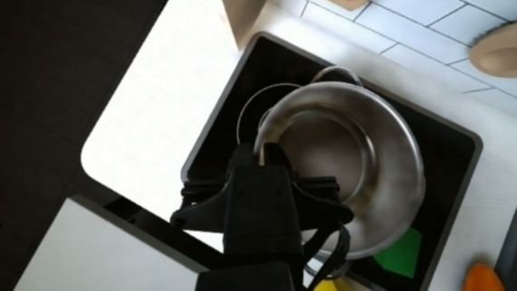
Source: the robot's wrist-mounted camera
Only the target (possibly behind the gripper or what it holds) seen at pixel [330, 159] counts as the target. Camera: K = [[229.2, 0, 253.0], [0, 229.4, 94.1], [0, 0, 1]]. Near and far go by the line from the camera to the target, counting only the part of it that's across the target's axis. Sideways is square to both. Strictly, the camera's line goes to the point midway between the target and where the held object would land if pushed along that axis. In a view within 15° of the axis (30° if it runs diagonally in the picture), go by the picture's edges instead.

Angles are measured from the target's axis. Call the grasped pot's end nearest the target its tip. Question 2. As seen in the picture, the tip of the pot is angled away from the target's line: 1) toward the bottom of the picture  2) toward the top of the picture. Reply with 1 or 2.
1
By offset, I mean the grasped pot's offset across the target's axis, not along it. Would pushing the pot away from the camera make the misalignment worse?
No
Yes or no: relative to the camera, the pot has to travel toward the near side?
No
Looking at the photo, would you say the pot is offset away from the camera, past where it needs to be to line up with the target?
No
